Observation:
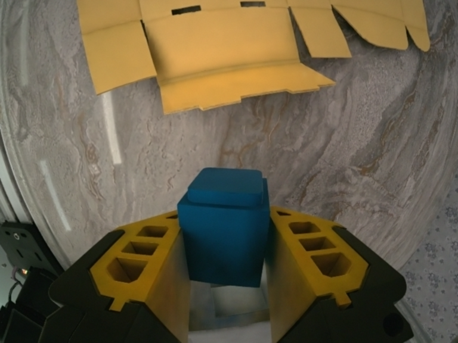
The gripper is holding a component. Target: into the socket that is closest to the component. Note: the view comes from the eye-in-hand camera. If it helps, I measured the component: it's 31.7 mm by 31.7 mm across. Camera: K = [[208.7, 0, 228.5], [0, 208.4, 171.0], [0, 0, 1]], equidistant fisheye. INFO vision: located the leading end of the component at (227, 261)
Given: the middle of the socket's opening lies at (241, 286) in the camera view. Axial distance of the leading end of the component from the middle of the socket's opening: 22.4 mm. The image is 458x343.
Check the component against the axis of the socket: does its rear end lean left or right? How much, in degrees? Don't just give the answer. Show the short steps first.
Leading end at (227, 261)
30 mm back along its center line: (228, 207)
If it were straight, that would be at (227, 213)
The difference has a component of 0.4 px left
At about 2.49 px/mm, that's 0.4 / 2.49 = 0.2 mm
Its rear end leans asin(0.2 / 30) = 0° that way
=> 0°

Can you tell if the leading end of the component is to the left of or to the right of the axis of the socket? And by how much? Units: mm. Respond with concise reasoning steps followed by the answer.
Leading end at (227, 261), socket at (241, 286)
Gap along the axis ≈ 22.4 mm
Pushed straight in, it lands at (227, 284)
Its miss has a component of 14.4 px left
Scale that way ≈ 1.8 px/mm
Offset = 14.4 / 1.8 = 8.0 mm
=> Left, 8.0 mm

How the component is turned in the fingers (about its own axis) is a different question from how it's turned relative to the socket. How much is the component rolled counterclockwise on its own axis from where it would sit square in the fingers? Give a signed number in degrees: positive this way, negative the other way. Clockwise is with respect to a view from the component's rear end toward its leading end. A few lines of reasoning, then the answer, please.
Across its leading end, its midline runs from (195, 257) to (260, 263)
Square in the fingers, that would run from (194, 260) to (260, 260)
So it's rolled about 8° clockwise
=> -8

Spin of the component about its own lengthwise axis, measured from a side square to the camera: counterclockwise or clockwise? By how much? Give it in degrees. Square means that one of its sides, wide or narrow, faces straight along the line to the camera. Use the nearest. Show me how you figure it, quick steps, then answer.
Across its leading end, its midline runs from (195, 257) to (260, 263)
Square to the camera, that would run from (194, 260) to (260, 260)
So it's rolled about 7° clockwise
=> Clockwise, 7°

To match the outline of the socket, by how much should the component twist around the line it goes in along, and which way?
Anticlockwise, 17°.

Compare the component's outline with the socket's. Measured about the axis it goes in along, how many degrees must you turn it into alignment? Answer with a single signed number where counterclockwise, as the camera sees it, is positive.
+17 degrees

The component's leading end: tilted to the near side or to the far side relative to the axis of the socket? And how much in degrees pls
Near side, 8°
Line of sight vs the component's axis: 47°
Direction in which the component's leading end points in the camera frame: [-0.01, 0.95, 0.32]
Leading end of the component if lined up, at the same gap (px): (244, 262)
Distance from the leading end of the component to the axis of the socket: 8.0 mm
